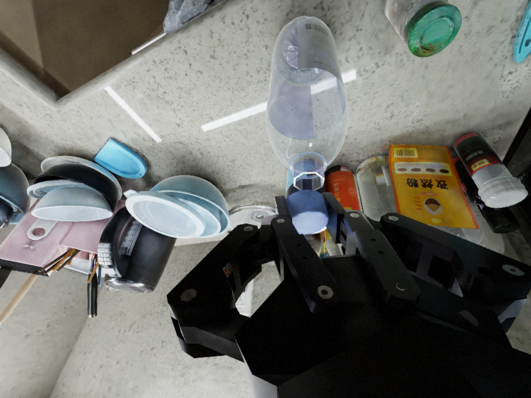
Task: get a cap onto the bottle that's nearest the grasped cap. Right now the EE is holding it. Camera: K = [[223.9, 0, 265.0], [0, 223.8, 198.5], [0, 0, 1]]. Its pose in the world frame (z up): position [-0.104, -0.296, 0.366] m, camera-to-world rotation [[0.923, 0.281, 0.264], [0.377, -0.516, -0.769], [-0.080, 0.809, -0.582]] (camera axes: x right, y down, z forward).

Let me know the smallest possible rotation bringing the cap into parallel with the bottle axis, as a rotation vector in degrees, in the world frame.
[8, -5, 0]

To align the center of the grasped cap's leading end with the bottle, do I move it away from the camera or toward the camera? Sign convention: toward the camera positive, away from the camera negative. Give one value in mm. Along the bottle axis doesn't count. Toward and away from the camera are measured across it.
+4.8

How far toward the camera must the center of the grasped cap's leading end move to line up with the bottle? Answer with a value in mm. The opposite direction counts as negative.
+4.8

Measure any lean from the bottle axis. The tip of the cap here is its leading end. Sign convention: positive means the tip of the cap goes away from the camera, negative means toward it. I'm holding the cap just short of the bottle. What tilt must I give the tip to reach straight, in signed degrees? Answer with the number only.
-4

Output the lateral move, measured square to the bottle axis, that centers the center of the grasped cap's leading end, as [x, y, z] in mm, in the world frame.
[1.1, 6.3, 0.0]

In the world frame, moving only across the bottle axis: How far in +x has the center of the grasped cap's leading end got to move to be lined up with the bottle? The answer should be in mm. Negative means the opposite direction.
+1.1
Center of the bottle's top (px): (308, 182)
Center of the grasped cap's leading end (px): (303, 203)
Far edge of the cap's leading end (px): (304, 214)
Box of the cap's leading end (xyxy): [283, 189, 323, 215]
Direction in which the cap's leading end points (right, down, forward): [-0.06, -0.76, 0.65]
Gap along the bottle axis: 16.2 mm
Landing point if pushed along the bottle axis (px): (303, 186)
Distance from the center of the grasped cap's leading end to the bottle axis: 6.4 mm
